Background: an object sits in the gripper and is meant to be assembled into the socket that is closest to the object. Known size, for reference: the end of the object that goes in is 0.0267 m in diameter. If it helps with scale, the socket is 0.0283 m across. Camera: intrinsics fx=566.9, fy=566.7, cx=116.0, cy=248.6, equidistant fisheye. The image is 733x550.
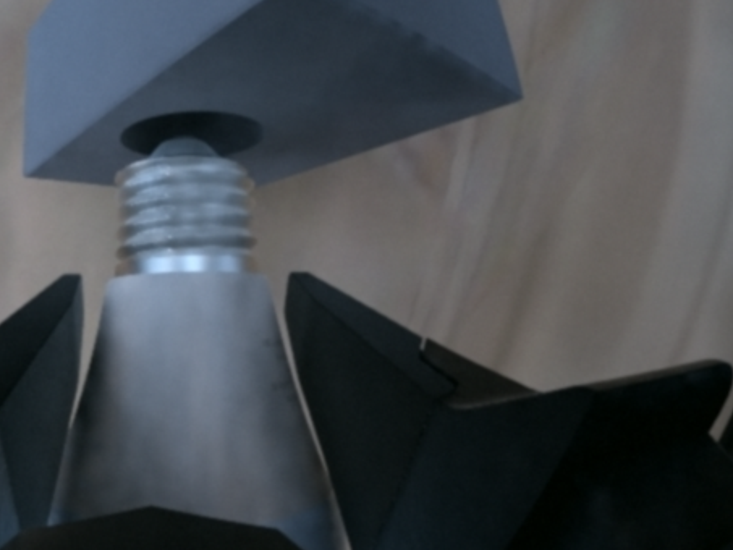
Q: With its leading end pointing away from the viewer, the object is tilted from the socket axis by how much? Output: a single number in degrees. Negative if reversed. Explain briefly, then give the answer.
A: Leading end at (182, 139)
50 mm back along its center line: (189, 403)
If it were straight, that would be at (190, 402)
The difference has a component of 0.9 px toward the viewer
At about 0.73 px/mm, that's 0.9 / 0.73 = 1.2 mm
Its rear end leans asin(1.2 / 50) = 1° that way, so its leading end points away from the viewer
Answer: 1
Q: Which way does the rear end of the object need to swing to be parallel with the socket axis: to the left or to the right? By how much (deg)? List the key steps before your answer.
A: Leading end at (182, 139)
50 mm back along its center line: (189, 403)
If it were straight, that would be at (190, 402)
The difference has a component of 0.9 px to the left
At about 5.44 px/mm, that's 0.9 / 5.44 = 0.2 mm
Its rear end leans asin(0.2 / 50) = 0° that way
Answer: 0°
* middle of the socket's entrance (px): (192, 137)
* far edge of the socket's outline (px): (193, 158)
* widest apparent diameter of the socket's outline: 146 px
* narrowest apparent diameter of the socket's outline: 48 px
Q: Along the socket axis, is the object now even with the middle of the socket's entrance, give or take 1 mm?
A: yes
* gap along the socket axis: 0.2 mm
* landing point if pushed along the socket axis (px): (182, 139)
